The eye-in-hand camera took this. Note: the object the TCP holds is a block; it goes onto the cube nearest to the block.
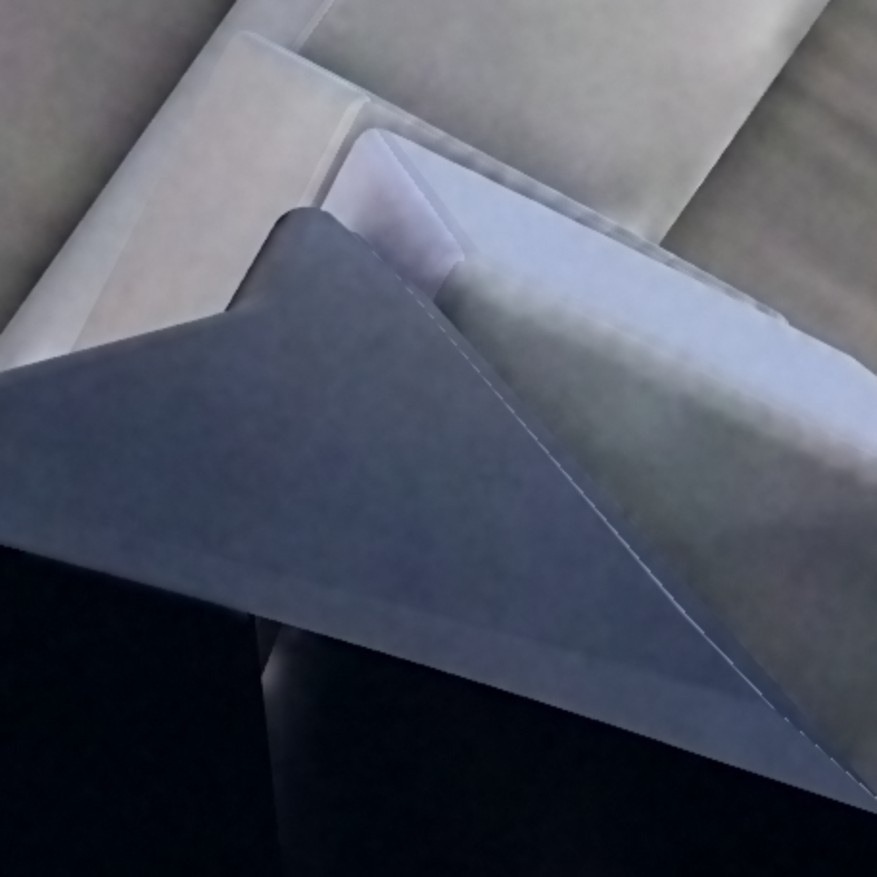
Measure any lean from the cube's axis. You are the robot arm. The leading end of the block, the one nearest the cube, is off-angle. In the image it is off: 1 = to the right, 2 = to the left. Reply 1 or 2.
1
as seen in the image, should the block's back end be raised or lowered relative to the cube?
it should be lowered.
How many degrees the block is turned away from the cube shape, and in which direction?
2° counterclockwise
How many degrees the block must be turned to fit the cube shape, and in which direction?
2° clockwise
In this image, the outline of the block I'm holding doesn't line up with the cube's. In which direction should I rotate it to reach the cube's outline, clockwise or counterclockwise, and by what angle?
Clockwise, 2°.
